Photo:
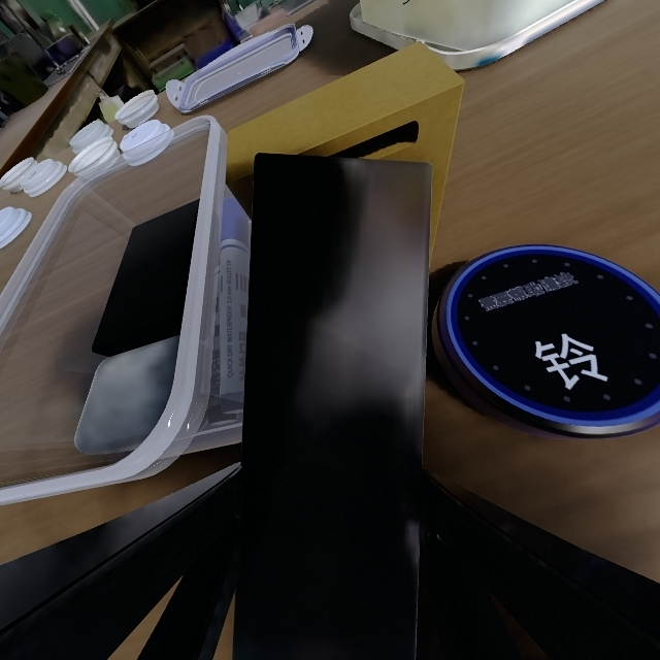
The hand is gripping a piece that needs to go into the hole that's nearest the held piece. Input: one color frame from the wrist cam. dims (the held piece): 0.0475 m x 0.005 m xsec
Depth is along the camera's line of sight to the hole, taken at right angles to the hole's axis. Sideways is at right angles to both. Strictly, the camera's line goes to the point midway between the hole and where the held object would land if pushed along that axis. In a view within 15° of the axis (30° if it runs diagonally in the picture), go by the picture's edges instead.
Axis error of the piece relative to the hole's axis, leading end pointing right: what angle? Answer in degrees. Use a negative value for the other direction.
21
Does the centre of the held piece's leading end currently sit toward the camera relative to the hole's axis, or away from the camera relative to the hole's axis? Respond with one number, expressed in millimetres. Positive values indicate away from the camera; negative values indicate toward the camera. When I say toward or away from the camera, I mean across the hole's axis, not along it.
-5
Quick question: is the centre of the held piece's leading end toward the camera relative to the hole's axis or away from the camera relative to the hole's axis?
toward
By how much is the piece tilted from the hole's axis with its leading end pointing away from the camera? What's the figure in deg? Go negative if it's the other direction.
-21
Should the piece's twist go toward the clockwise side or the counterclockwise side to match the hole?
counterclockwise
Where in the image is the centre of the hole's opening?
(338, 164)
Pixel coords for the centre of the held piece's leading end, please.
(343, 161)
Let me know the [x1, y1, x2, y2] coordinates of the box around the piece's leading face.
[253, 148, 434, 172]
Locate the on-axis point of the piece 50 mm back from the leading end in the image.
(336, 345)
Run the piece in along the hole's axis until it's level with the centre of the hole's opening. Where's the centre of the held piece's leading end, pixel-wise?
(338, 145)
